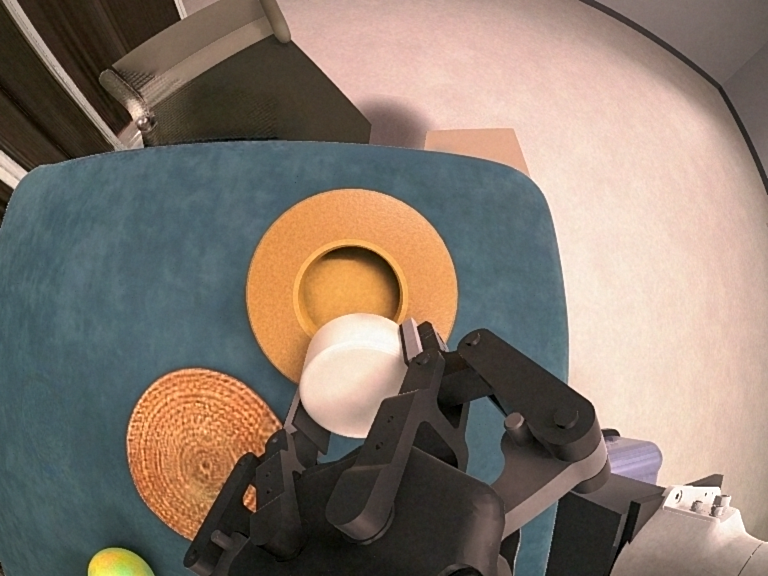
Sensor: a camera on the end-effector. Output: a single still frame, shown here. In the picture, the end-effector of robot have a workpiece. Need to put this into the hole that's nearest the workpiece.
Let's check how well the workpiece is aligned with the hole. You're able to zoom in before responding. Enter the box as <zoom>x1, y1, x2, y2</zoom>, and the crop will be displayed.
<zoom>190, 190, 480, 480</zoom>
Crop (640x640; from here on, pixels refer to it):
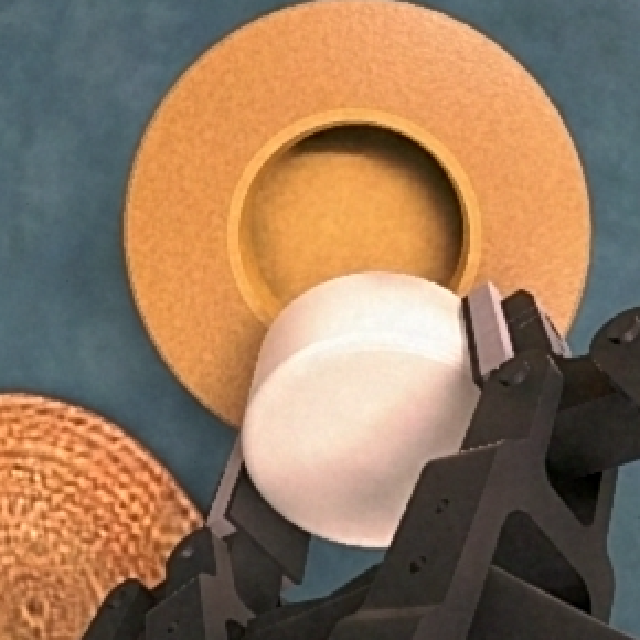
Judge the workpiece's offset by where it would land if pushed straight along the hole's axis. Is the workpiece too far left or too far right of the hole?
right
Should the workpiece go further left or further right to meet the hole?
left
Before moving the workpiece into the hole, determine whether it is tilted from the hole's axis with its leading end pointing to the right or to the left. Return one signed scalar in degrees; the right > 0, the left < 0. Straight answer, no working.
-1
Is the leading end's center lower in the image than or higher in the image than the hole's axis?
Lower
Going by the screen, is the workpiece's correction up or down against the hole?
The correction is up on the screen.
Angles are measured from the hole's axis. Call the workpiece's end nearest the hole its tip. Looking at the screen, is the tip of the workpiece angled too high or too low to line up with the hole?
Too high
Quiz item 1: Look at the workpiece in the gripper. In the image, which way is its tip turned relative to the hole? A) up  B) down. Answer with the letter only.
A
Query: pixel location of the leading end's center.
(378, 380)
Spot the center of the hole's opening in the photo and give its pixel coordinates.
(353, 237)
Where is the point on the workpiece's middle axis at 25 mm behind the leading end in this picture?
(379, 451)
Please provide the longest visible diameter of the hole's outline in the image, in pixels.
233 px
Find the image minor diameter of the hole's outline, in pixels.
230 px
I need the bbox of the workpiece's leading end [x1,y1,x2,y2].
[258, 271, 499, 470]
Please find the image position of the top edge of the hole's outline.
(352, 120)
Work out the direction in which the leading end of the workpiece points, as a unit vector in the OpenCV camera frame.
[-0.06, -0.37, 0.93]
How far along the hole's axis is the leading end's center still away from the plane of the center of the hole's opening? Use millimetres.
Hard to tell from nearly end-on: about 1 to 19 mm. A look from the side would settle it.
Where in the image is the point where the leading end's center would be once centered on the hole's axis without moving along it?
(349, 244)
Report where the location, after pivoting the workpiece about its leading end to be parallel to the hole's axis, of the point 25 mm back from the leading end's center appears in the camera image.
(376, 417)
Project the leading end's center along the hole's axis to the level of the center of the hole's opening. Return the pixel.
(379, 363)
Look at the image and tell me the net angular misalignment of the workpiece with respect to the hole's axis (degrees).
18 degrees
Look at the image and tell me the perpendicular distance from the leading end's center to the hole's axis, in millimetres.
31.2 mm
